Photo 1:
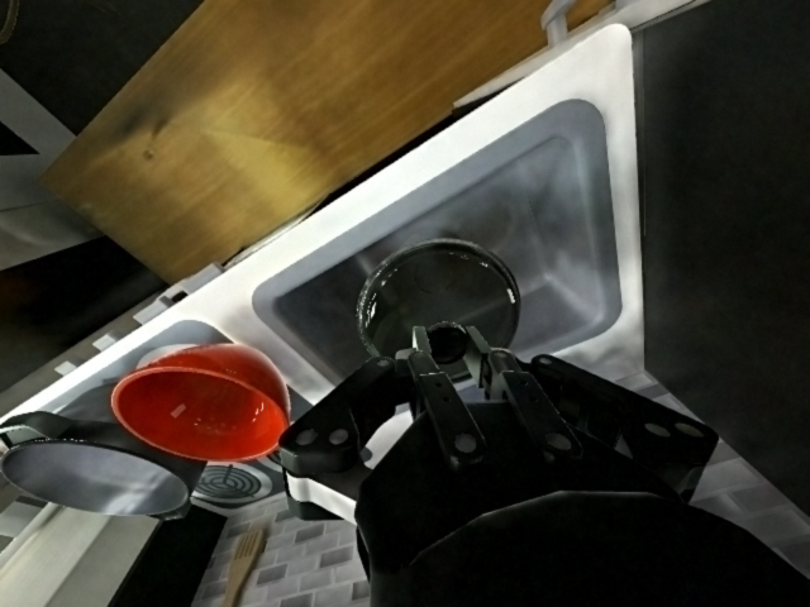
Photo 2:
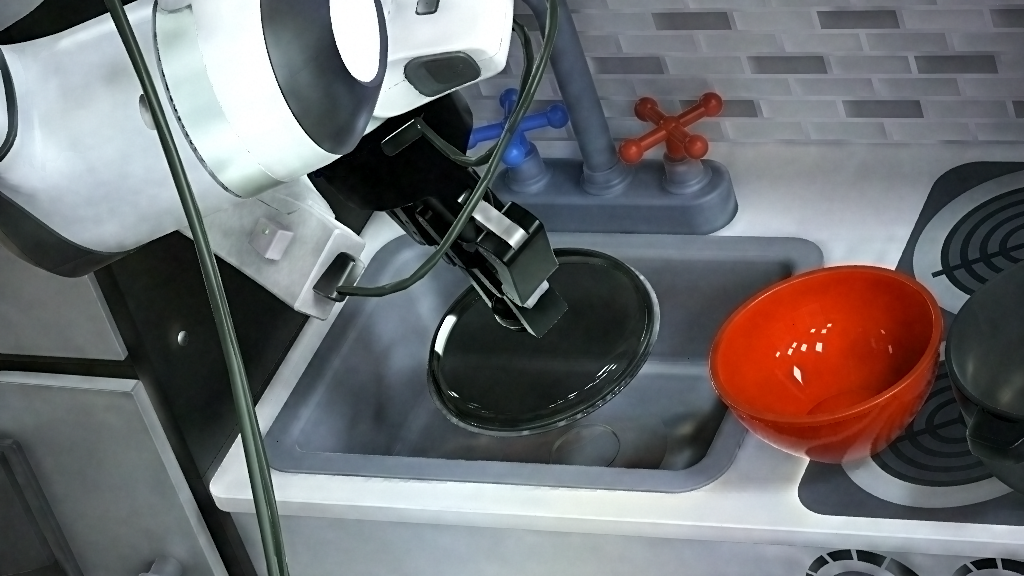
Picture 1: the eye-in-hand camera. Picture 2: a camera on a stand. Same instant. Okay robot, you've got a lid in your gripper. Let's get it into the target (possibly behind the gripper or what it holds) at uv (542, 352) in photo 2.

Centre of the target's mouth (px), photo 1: (448, 313)
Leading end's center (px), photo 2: (543, 346)
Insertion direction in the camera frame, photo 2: [0.28, 0.76, 0.59]
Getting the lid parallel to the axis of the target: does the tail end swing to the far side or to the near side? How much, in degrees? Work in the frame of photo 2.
Far side, 5°
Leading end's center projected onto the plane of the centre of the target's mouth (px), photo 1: (435, 310)
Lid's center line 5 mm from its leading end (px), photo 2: (540, 339)
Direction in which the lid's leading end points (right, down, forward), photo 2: [0.34, 0.68, 0.65]
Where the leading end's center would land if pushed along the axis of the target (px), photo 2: (549, 363)
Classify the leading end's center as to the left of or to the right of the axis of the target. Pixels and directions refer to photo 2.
Right
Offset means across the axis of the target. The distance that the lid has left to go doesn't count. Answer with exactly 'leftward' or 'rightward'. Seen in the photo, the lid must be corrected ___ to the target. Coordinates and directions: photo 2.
leftward
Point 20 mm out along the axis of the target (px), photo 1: (453, 329)
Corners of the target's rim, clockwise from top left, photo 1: (268, 303), (575, 125), (605, 321), (381, 412)
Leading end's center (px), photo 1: (438, 318)
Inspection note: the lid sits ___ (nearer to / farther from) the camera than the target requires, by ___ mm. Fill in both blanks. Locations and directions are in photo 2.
Nearer to, 11.0 mm
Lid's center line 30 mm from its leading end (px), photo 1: (444, 341)
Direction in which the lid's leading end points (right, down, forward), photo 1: [-0.02, -0.44, 0.90]
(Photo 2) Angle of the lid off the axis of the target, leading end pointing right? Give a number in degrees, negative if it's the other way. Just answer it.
5
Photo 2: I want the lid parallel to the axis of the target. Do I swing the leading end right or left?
Left
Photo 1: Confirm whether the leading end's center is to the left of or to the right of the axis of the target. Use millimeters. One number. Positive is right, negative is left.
-8.8
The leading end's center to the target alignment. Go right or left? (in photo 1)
Right
